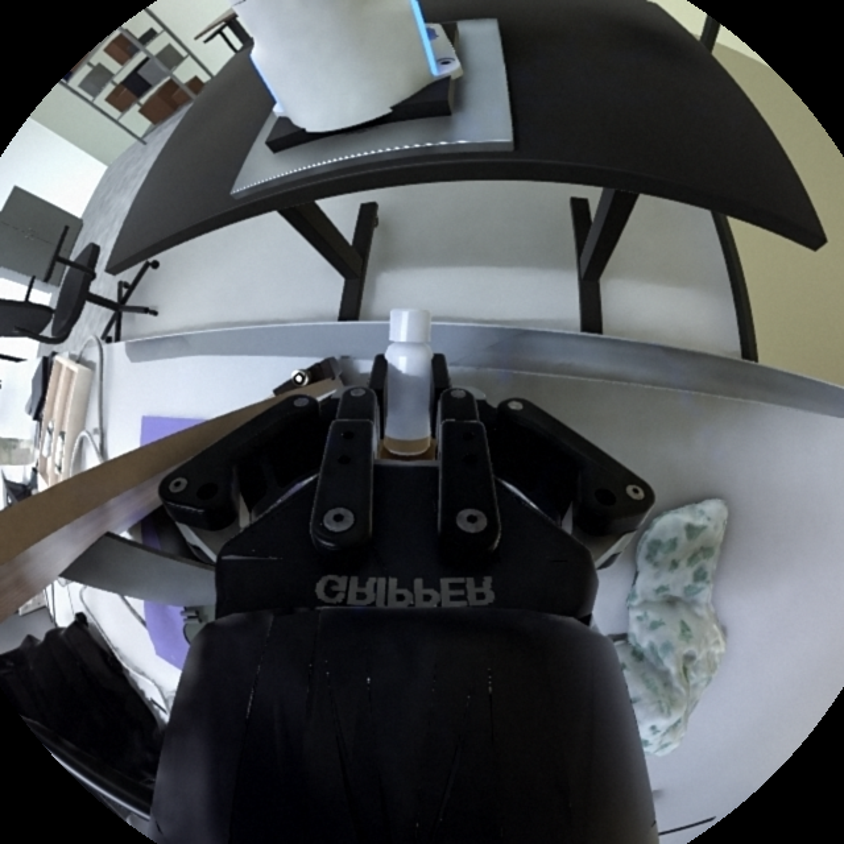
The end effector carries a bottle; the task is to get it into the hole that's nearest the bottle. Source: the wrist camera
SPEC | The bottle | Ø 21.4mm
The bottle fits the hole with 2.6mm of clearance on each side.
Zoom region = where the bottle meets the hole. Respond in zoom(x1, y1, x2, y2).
zoom(320, 290, 550, 520)
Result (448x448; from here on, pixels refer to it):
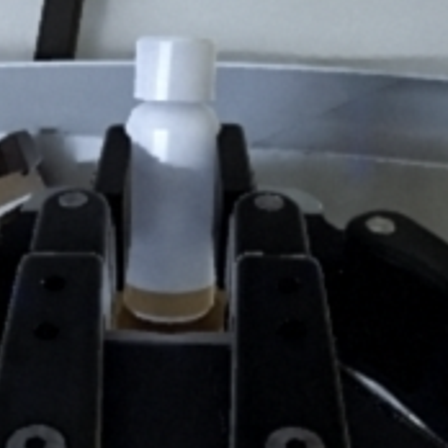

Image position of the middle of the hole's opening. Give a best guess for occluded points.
(170, 317)

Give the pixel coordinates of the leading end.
(168, 307)

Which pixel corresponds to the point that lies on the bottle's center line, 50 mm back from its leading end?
(174, 96)

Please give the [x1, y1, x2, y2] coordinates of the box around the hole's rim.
[115, 287, 226, 350]

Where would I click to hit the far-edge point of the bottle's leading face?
(165, 293)

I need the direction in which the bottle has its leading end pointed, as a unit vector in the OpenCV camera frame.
[-0.04, 0.96, 0.29]

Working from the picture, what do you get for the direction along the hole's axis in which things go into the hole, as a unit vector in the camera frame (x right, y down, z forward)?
[0.07, 0.87, 0.48]

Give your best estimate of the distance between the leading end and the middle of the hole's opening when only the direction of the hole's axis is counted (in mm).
2.3 mm

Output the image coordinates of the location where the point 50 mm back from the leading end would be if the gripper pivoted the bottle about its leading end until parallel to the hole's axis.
(147, 105)

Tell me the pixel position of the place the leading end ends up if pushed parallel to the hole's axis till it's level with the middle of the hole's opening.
(169, 315)

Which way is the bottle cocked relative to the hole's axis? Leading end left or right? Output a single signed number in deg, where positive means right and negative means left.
-7

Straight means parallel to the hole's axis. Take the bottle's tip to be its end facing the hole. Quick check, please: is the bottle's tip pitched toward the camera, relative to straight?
Yes

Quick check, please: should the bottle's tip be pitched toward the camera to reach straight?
No
